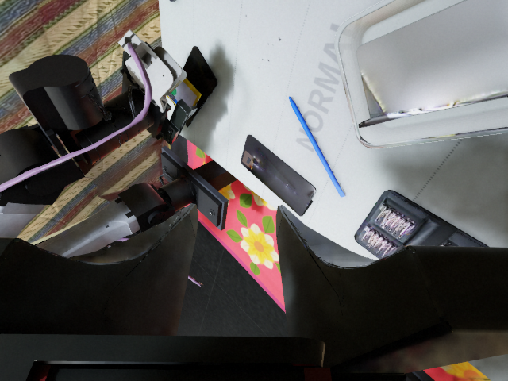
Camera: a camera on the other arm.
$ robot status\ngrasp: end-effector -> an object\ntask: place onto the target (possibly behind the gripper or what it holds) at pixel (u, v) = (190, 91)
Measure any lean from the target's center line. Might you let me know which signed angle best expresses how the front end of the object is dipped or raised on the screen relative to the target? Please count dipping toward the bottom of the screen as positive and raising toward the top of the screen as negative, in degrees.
-13°
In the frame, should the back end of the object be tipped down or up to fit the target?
up
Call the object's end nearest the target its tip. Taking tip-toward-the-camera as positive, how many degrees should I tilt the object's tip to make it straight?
2 degrees
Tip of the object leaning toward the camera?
No
